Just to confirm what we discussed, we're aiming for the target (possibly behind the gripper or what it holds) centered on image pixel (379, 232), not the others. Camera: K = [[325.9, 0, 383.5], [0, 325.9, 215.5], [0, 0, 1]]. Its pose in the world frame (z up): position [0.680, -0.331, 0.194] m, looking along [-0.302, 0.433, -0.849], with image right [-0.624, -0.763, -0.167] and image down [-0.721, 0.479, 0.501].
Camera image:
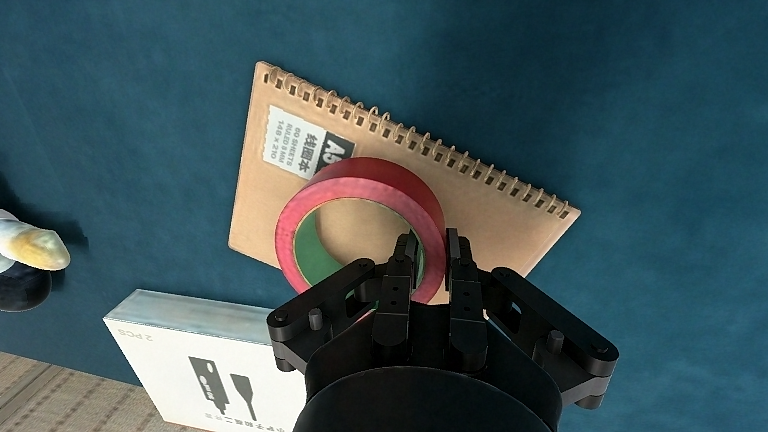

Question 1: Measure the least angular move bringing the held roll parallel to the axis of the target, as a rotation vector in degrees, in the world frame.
[-2, -2, 0]
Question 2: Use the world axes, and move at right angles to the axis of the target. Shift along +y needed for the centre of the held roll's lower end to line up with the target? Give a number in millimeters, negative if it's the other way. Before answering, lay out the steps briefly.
Move right ≈ 7.7 mm, along [-0.83, -0.55, 0.00]
Move to the far side ≈ 2.4 mm, along [-0.55, 0.83, 0.00]
y: 7.7 × -0.55 + 2.4 × 0.83 = -2.2 mm
Final answer: -2.2
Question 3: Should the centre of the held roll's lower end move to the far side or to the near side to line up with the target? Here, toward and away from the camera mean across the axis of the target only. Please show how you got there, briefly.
Leading end at (369, 229), target at (379, 232)
Gap along the axis ≈ 4.2 mm
Pushed straight on, it lands at (370, 226)
Its miss has a component of 2.8 px to the near side
Scale that way ≈ 1.17 px/mm
Offset = 2.8 / 1.17 = 2.4 mm
Final answer: far side
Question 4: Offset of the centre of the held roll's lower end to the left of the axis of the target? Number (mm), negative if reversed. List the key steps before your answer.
Leading end at (369, 229), target at (379, 232)
Gap along the axis ≈ 4.2 mm
Pushed straight on, it lands at (370, 226)
Its miss has a component of 10.9 px left
Scale that way ≈ 1.42 px/mm
Offset = 10.9 / 1.42 = 7.7 mm
Final answer: +7.7
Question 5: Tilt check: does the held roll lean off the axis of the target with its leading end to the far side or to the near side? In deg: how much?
far side, 3 deg
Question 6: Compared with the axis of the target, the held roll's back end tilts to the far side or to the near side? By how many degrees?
near side, 3 deg
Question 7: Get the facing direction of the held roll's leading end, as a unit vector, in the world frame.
[-0.03, 0.04, -1.00]
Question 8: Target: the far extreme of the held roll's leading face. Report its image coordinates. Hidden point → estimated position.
(350, 283)
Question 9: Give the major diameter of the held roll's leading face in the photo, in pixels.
151 px
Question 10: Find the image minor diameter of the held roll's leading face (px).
128 px
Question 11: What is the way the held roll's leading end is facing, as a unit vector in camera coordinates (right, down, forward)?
[0.15, -0.46, 0.88]
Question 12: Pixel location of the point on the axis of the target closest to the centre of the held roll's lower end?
(378, 235)
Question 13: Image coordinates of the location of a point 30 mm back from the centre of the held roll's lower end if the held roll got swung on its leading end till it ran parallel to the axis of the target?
(359, 255)
